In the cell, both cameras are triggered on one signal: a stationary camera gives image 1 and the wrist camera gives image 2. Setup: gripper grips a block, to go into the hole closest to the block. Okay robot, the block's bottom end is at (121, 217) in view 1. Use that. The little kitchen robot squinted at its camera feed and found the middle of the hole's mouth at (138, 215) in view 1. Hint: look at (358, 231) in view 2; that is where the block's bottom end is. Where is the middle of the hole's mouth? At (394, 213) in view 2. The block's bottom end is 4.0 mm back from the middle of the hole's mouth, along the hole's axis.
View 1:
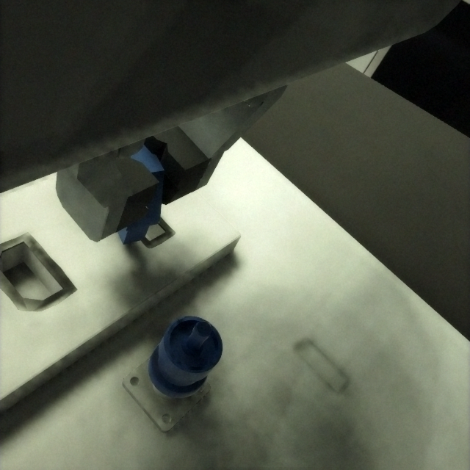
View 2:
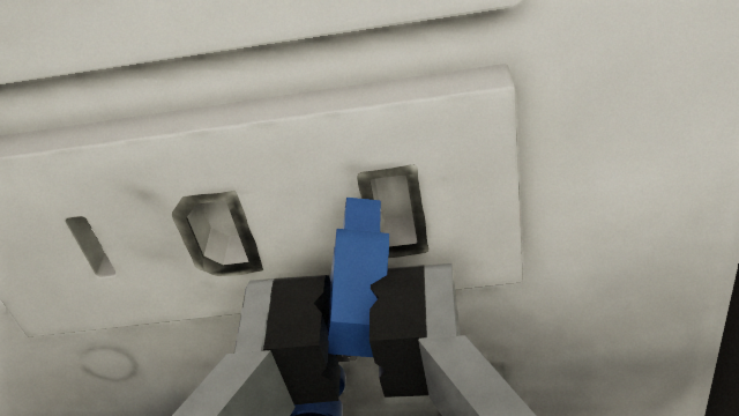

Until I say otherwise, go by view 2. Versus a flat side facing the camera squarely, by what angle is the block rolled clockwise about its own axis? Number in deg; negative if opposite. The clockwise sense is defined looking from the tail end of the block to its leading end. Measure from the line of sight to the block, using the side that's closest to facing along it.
5
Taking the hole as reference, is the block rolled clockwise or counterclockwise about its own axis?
clockwise
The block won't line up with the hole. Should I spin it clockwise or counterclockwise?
Spin it 16° counterclockwise.
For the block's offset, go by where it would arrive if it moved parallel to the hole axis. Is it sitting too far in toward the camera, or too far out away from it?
Too far out away from it
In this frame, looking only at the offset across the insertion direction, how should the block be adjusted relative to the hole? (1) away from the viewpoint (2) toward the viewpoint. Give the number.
2
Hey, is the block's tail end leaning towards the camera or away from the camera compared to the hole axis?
away
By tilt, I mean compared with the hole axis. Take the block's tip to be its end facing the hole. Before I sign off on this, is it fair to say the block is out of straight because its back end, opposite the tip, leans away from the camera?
Yes
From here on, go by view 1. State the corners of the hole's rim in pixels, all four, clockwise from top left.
(109, 199), (128, 191), (167, 231), (149, 241)
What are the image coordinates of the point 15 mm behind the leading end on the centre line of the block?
(131, 185)
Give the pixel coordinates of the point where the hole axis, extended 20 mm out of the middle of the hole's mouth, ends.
(151, 170)
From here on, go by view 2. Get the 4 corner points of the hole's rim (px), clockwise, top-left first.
(368, 179), (406, 174), (418, 245), (383, 250)
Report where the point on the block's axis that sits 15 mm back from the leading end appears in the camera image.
(356, 290)
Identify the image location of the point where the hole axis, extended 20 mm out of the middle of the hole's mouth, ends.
(397, 285)
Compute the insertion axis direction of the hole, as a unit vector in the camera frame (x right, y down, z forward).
[0.00, -0.64, 0.76]
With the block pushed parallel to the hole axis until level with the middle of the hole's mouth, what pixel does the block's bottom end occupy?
(358, 218)
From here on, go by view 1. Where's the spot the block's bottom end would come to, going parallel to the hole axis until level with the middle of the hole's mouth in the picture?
(119, 225)
